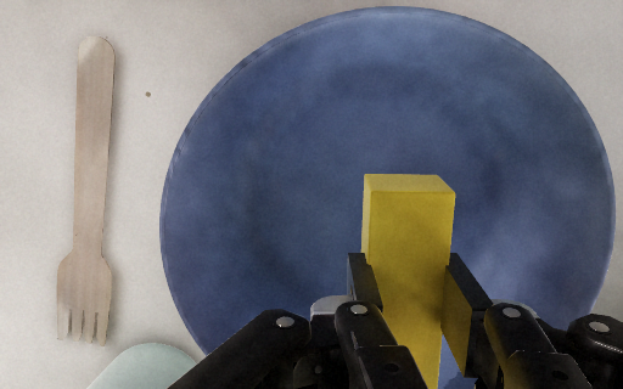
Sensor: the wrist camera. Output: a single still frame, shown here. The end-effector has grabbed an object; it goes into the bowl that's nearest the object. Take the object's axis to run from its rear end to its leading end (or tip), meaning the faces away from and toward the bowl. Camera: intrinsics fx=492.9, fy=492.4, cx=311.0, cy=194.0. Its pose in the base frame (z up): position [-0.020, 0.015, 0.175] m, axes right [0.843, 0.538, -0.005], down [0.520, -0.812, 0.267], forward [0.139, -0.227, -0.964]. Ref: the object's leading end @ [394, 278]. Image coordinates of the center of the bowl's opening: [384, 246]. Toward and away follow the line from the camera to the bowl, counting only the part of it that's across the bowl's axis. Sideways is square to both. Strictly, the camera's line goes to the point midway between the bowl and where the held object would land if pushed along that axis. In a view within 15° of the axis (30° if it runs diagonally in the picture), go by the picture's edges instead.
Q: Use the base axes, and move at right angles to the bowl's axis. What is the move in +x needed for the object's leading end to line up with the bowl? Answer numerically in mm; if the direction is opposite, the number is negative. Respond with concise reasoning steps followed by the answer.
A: Move right ≈ 0.6 mm, along [0.59, 0.80, 0.00]
Move away from the camera ≈ -11.7 mm, along [0.80, -0.59, 0.00]
x: 0.6 × 0.59 + -11.7 × 0.8 = -9.0 mm
So: -9.0
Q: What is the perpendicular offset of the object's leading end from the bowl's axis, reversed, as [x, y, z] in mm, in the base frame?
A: [-9.0, 7.4, 0.0]
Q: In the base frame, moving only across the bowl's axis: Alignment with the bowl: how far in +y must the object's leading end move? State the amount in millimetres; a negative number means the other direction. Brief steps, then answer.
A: Move right ≈ 0.6 mm, along [0.59, 0.80, 0.00]
Move away from the camera ≈ -11.7 mm, along [0.80, -0.59, 0.00]
y: 0.6 × 0.8 + -11.7 × -0.59 = 7.4 mm
So: +7.4
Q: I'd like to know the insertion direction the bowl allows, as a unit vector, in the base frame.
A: [0.00, 0.00, -1.00]
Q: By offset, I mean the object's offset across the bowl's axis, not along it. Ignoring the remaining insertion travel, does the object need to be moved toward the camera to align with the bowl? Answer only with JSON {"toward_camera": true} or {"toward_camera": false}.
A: {"toward_camera": true}
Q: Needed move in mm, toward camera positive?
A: 11.7 mm
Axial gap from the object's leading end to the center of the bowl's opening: 5.1 mm
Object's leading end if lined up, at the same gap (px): [386, 251]
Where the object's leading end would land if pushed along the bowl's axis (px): [392, 273]
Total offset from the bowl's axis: 11.7 mm
